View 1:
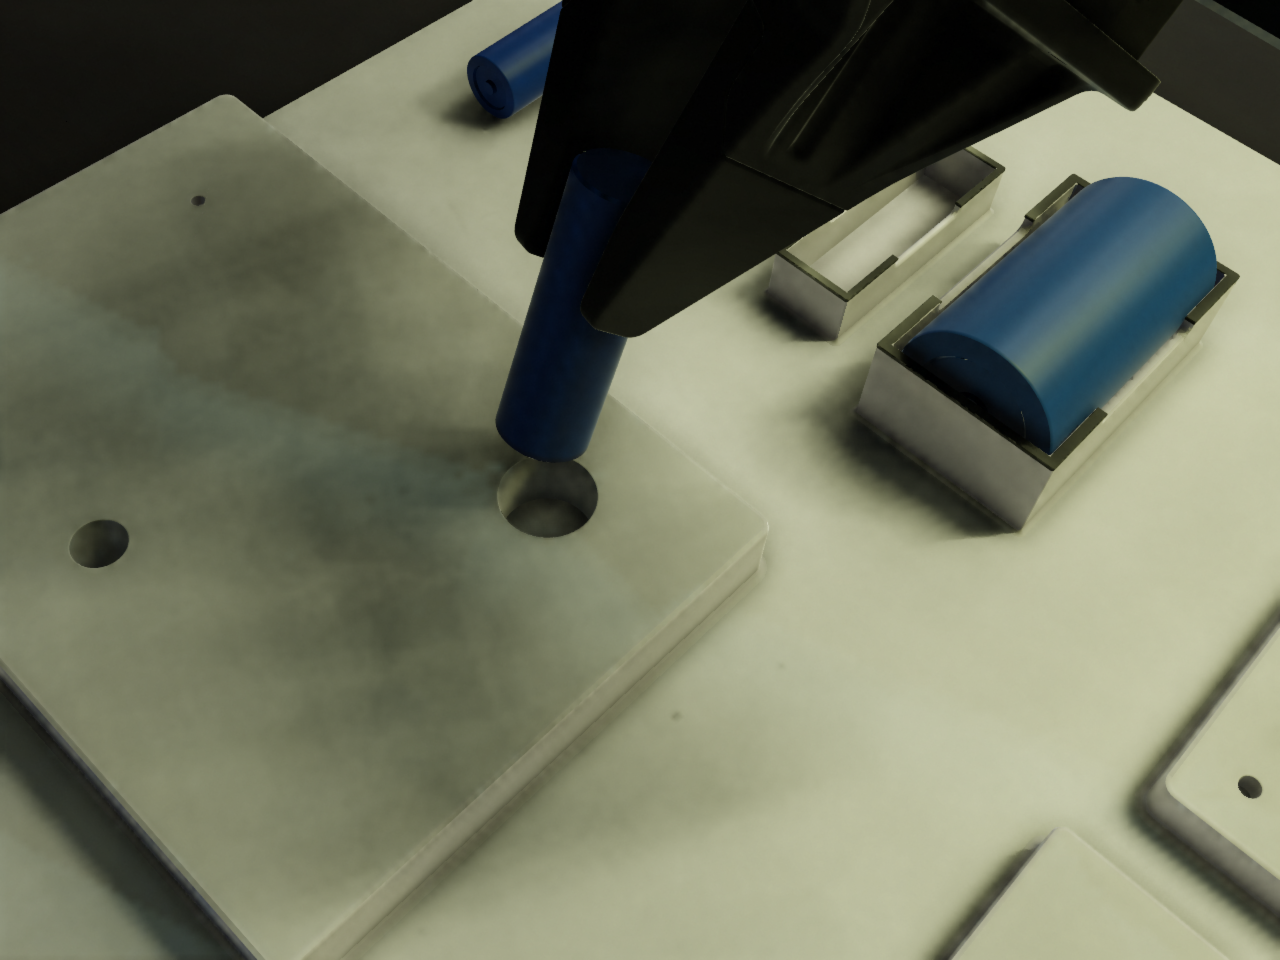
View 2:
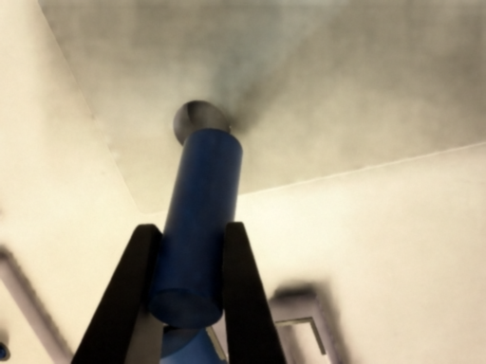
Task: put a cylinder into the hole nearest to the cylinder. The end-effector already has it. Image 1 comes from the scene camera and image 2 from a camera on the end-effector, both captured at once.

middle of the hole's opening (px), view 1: (547, 494)
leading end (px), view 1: (542, 431)
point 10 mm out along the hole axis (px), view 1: (548, 460)
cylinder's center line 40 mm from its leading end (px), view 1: (609, 229)
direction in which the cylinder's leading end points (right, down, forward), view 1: [-0.29, 0.73, 0.62]
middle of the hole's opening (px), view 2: (201, 128)
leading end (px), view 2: (213, 149)
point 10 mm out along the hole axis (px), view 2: (191, 142)
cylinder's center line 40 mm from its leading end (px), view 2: (191, 274)
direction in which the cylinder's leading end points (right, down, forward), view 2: [0.09, -0.73, 0.68]
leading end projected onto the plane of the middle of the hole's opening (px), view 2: (222, 135)
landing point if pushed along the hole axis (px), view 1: (541, 465)
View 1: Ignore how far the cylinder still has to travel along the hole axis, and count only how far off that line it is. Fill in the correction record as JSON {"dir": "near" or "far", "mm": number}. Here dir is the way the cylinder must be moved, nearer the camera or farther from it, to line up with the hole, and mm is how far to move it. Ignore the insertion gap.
{"dir": "near", "mm": 6.1}
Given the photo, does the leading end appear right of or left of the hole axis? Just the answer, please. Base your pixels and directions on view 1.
left
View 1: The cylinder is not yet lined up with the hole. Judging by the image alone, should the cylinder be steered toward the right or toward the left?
Toward the right
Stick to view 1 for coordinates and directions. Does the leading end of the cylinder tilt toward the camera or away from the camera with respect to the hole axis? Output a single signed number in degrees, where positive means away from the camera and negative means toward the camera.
-14
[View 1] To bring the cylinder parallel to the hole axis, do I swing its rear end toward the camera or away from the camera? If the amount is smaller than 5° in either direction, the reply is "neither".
toward
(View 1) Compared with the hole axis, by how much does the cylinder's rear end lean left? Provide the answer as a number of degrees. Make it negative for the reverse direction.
-14
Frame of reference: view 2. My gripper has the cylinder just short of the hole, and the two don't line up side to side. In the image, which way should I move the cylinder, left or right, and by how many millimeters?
Left, 6.0 mm
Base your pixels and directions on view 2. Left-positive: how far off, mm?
-6.0 mm
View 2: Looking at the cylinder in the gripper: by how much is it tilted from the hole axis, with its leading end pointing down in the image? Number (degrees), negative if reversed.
-19
